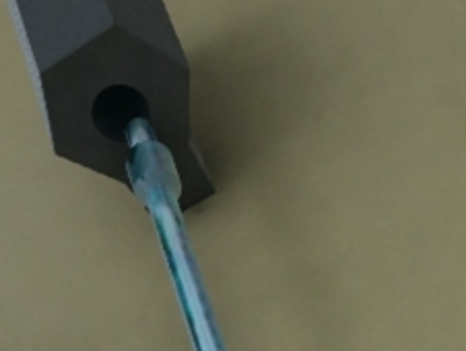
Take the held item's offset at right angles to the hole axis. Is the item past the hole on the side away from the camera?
Yes
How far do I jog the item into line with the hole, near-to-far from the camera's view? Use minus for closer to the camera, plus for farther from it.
-3.2 mm
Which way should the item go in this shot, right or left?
It should go left.
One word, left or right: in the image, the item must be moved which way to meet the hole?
left
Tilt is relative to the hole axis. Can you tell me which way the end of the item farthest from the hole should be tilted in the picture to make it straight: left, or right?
Right
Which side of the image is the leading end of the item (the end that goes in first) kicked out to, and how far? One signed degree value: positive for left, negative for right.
-2°
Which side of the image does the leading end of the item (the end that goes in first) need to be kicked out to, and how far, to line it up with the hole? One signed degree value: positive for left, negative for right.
2°
